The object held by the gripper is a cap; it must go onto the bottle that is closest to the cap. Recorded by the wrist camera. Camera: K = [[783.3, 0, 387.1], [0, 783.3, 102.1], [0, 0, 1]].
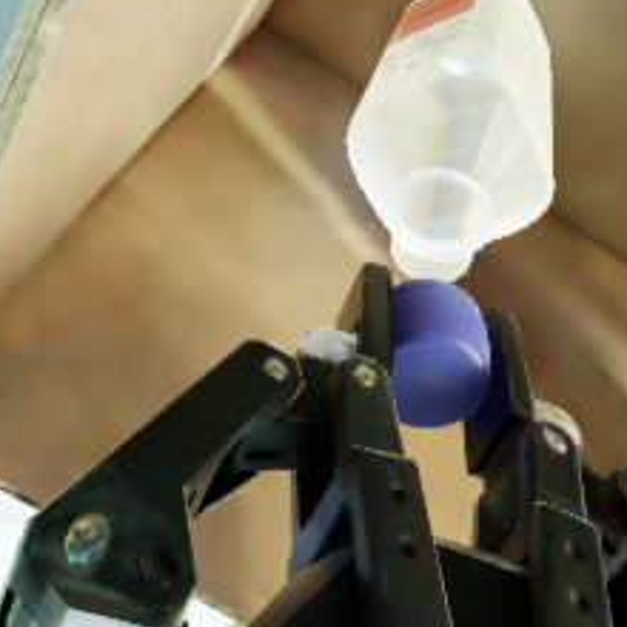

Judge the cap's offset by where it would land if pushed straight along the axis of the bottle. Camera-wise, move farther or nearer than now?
Nearer
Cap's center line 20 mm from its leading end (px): [427, 380]
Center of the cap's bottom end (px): [424, 324]
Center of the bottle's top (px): [431, 252]
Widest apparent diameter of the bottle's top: 82 px
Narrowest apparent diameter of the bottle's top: 65 px
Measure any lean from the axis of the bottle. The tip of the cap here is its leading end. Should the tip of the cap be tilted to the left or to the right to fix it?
The tip should be tilted to the right.
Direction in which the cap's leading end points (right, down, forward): [0.01, -0.39, 0.92]
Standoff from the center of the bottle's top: 2.66 cm
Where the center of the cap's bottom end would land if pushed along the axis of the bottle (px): [436, 260]
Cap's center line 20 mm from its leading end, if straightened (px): [413, 382]
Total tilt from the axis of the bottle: 9.7°
